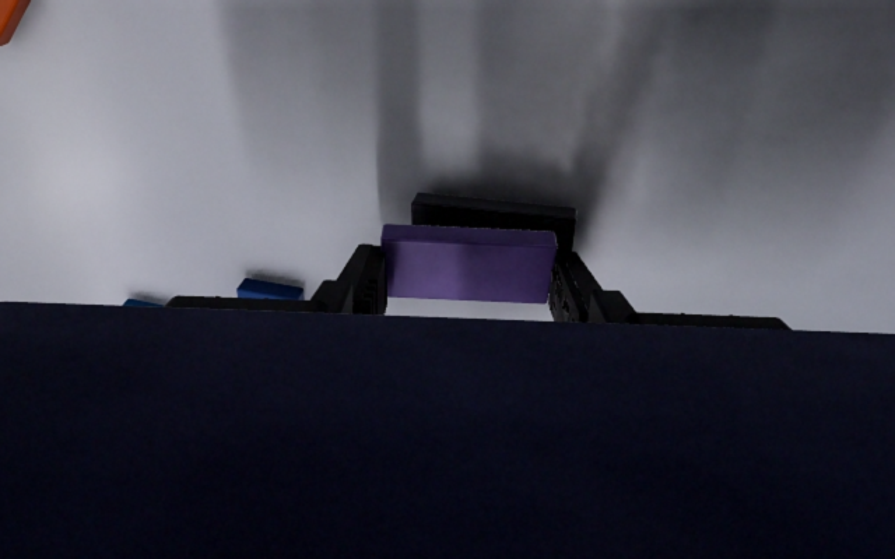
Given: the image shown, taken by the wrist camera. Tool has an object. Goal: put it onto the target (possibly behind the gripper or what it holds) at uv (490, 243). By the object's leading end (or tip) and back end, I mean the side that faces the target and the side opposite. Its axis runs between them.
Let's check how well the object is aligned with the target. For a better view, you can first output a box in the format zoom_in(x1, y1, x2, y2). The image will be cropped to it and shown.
zoom_in(320, 60, 730, 470)
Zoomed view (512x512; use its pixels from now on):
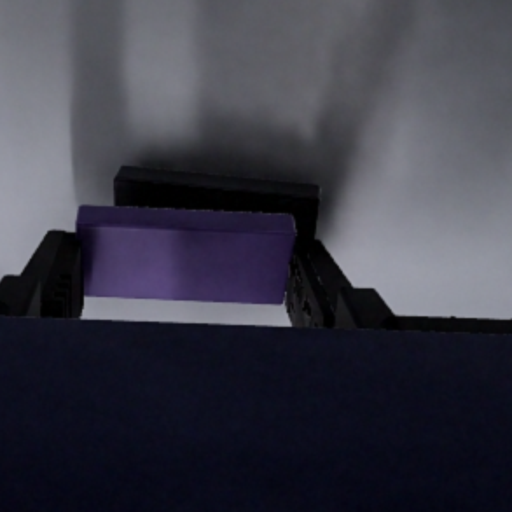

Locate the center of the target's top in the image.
(212, 228)

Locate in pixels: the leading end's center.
(183, 245)

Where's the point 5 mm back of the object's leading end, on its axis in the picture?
(183, 261)

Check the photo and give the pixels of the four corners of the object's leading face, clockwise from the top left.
(78, 202), (294, 212), (281, 285), (80, 276)

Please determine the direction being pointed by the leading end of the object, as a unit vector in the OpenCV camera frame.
[0.02, -0.66, 0.75]

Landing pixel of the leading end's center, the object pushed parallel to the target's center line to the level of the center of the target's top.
(188, 227)

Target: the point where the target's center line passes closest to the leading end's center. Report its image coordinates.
(207, 246)

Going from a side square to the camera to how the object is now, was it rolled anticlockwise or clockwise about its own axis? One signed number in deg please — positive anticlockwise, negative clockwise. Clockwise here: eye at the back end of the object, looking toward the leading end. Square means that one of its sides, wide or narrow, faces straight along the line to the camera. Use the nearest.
-3

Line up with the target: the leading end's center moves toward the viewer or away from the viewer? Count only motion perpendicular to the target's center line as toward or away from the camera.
toward

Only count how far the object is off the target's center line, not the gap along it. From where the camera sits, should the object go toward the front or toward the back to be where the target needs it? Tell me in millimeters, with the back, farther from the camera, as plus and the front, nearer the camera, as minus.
-1 mm

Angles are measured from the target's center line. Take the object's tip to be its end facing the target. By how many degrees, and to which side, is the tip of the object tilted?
11° to the left

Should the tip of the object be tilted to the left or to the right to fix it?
The tip should be tilted to the right.

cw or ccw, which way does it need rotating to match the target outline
ccw

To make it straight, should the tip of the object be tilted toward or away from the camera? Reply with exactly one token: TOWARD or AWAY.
AWAY

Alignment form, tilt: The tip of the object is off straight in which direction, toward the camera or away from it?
The tip is off straight by 4° toward the camera.
